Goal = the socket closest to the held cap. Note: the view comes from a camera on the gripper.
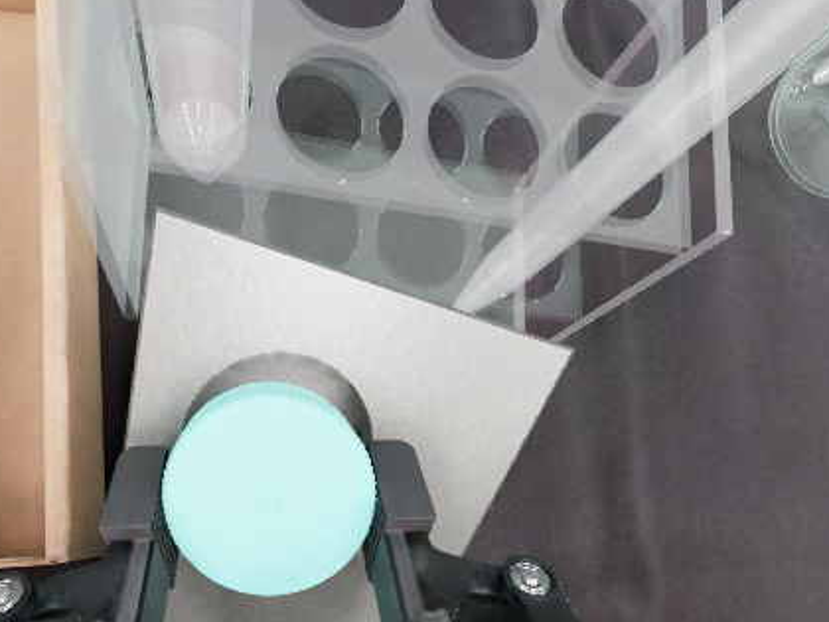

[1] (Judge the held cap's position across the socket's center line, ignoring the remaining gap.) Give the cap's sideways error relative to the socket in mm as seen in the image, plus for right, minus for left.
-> -3 mm

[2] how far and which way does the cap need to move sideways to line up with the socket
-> 3 mm right

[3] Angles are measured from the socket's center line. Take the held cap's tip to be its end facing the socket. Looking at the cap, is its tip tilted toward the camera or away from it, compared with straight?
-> away

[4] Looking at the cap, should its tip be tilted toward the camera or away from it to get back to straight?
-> toward

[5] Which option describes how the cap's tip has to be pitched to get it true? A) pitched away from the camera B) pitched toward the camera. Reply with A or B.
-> B
